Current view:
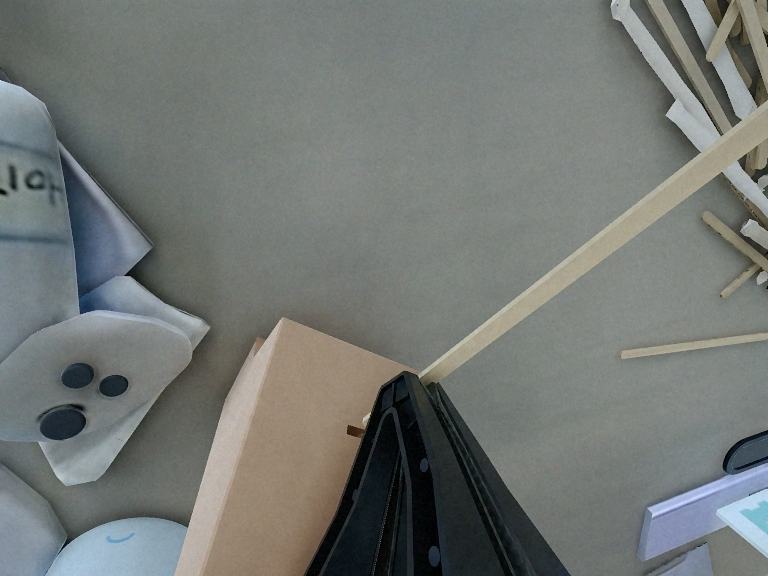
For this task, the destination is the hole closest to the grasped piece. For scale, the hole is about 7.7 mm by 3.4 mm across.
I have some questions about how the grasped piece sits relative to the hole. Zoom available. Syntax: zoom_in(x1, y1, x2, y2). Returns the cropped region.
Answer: zoom_in(300, 410, 400, 510)
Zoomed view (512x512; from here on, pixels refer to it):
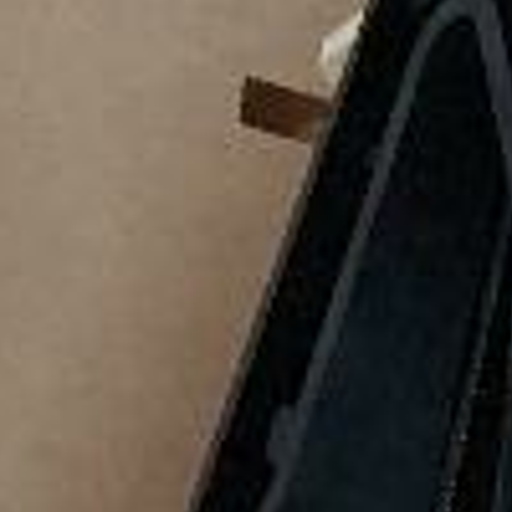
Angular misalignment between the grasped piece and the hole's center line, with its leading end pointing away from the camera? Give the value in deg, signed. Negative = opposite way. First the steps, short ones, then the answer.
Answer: If it were straight, the grasped piece would be seen about 36° from end-on
It's seen about 46° from end-on
Its rear end leans 46 - 36 = 10° away from the camera, so its leading end points toward the camera
=> -10
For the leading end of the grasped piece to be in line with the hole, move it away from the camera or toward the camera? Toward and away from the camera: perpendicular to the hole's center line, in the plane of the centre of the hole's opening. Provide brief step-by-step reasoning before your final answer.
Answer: Leading end at (340,79), hole at (290,113)
Gap along the axis ≈ 11.1 mm
Pushed straight in, it lands at (257,131)
Its miss has a component of 37.8 px toward the camera
Scale that way ≈ 12.62 px/mm
Offset = 37.8 / 12.62 = 3.0 mm
=> away
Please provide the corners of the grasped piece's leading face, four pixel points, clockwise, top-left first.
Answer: (309,58), (369,80), (370,100), (309,79)
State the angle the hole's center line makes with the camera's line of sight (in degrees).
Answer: 34 degrees
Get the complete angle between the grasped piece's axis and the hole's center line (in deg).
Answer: 11 degrees
